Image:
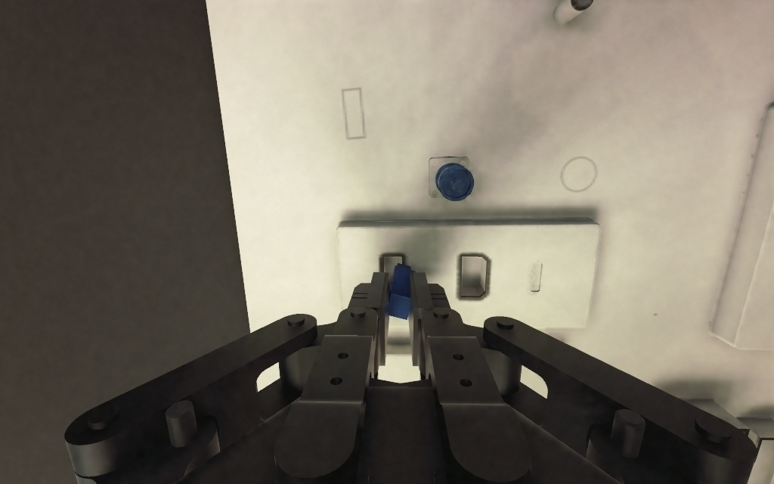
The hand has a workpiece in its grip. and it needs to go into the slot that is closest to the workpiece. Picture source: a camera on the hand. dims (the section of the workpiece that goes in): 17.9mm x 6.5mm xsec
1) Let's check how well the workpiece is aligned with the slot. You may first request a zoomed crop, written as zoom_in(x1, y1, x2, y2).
zoom_in(340, 230, 440, 330)
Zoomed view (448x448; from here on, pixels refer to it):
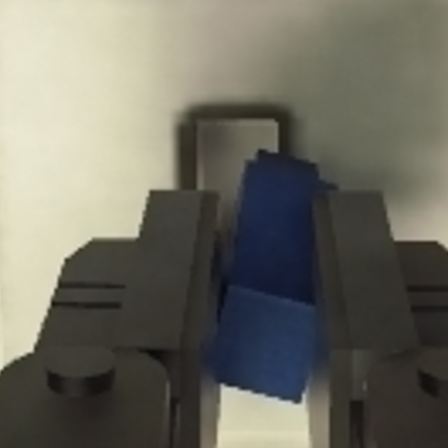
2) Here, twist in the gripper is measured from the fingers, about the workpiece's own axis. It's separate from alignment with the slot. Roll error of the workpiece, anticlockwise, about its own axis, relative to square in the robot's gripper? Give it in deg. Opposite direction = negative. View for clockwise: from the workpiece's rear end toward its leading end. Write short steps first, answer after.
Across its leading end, its midline runs from [237, 227] to [297, 241]
Square in the fingers, that would run from [236, 234] to [298, 234]
So it's rolled about 13° clockwise
=> -13
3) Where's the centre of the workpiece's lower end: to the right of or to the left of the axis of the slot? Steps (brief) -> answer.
Leading end at [267, 234], slot at [239, 213]
Gap along the axis ≈ 0.7 mm
Pushed straight in, it lands at [267, 231]
Its miss has a component of 28.9 px to the right
Scale that way ≈ 9.67 px/mm
Offset = 28.9 / 9.67 = 3.0 mm
=> Right
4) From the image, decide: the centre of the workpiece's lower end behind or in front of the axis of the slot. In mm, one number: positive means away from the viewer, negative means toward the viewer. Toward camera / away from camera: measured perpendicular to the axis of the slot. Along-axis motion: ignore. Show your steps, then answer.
Leading end at [267, 234], slot at [239, 213]
Gap along the axis ≈ 0.7 mm
Pushed straight in, it lands at [267, 231]
Its miss has a component of 17.5 px away from the viewer
Scale that way ≈ 9.03 px/mm
Offset = 17.5 / 9.03 = 1.9 mm
=> 1.9
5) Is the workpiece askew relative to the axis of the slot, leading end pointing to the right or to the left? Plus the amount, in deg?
0°
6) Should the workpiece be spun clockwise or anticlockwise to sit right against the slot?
anticlockwise
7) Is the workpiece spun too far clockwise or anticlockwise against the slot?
clockwise
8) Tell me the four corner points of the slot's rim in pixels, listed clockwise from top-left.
[196, 122], [281, 122], [280, 301], [198, 300]
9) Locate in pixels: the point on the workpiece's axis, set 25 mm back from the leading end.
[267, 338]
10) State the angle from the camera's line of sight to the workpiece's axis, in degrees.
22°
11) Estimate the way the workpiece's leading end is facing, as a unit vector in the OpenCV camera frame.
[0.03, -0.26, 0.96]
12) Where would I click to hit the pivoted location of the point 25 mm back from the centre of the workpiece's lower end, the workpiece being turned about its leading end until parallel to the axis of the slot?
[265, 341]
